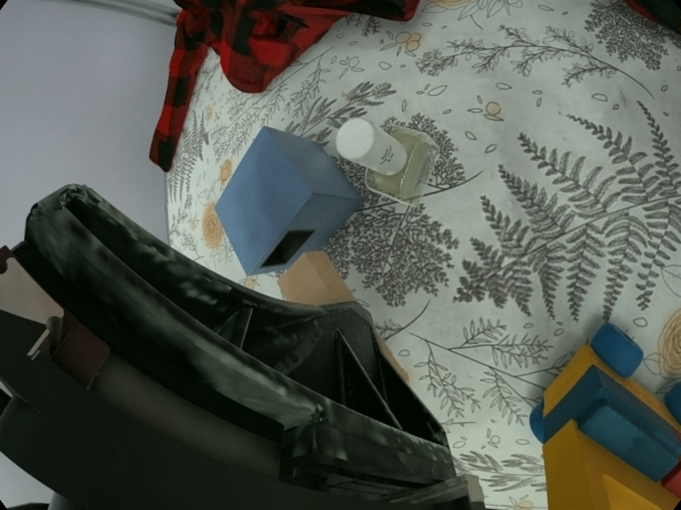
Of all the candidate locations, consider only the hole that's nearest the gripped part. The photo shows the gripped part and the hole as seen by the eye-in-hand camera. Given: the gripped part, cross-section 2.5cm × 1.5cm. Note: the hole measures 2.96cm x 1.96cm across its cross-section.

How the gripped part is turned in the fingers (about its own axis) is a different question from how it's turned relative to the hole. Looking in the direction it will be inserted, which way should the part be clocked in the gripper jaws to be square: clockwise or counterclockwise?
Clockwise
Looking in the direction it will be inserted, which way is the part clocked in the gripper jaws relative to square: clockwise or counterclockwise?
Counterclockwise
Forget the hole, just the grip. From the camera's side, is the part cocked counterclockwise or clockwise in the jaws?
counterclockwise
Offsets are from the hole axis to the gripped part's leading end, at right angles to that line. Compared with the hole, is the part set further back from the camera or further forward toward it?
Further forward
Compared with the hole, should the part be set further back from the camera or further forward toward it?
Further back
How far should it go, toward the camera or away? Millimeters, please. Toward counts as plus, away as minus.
-12.4 mm
